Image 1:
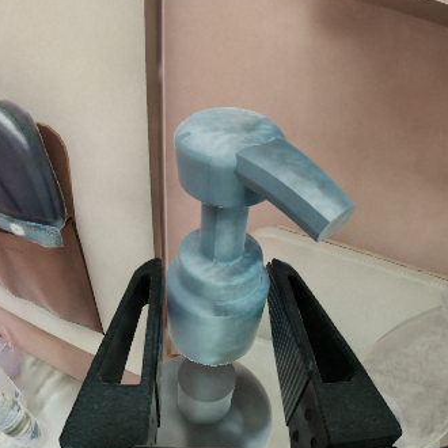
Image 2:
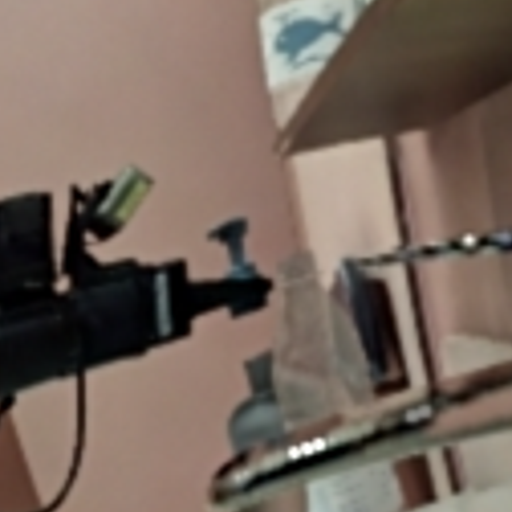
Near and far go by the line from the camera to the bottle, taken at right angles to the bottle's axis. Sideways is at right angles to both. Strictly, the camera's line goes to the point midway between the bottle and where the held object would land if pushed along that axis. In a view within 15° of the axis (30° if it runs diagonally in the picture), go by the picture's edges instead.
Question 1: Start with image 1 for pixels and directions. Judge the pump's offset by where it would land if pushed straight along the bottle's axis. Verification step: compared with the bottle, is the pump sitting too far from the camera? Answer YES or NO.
YES
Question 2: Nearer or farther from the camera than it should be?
farther
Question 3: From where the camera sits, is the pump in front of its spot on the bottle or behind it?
behind
